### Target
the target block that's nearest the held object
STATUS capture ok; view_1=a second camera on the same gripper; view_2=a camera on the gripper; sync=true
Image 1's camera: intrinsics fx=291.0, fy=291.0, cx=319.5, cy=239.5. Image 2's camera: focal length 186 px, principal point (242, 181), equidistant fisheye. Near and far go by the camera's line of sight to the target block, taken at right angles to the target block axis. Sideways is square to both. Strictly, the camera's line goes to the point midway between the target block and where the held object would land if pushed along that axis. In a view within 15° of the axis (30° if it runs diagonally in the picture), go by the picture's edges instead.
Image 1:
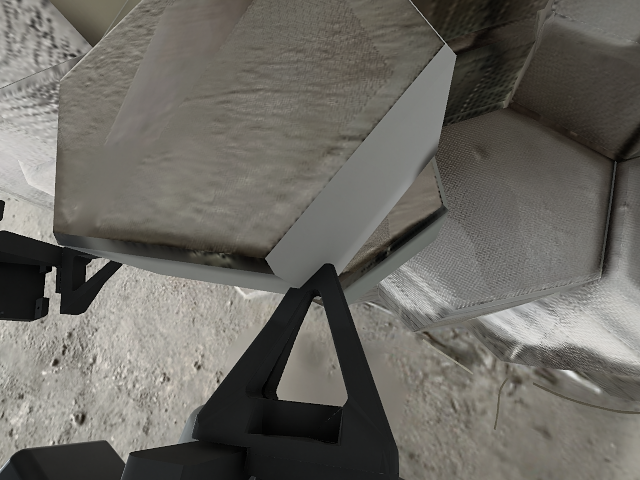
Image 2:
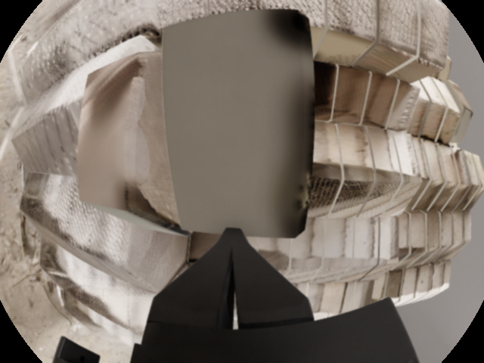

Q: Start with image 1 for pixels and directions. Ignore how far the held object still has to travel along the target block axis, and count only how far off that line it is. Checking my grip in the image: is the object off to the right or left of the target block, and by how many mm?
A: Left, 22.0 mm

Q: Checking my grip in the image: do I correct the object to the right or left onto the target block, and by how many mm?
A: Right, 22.0 mm

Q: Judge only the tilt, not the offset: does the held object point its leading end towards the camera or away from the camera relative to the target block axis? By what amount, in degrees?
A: towards, 1°

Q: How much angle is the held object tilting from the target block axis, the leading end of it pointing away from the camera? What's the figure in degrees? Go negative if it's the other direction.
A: -1

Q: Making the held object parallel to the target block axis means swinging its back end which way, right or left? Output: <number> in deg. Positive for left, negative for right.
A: -1

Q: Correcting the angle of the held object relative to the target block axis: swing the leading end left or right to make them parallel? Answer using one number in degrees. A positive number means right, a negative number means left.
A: -1

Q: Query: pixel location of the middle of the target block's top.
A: (308, 166)

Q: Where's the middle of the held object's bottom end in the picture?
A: (269, 153)

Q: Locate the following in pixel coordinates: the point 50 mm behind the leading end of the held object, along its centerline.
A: (234, 100)

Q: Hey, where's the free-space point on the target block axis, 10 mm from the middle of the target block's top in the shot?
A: (305, 159)

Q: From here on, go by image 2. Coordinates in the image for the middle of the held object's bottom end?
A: (217, 122)

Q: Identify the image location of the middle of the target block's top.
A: (192, 140)

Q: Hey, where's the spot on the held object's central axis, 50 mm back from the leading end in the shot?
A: (268, 120)

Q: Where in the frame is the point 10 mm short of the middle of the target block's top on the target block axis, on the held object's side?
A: (200, 139)

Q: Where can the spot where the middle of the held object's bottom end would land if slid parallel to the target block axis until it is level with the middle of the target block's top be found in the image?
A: (187, 123)

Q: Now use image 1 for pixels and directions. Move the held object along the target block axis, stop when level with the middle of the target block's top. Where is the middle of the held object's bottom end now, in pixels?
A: (284, 177)
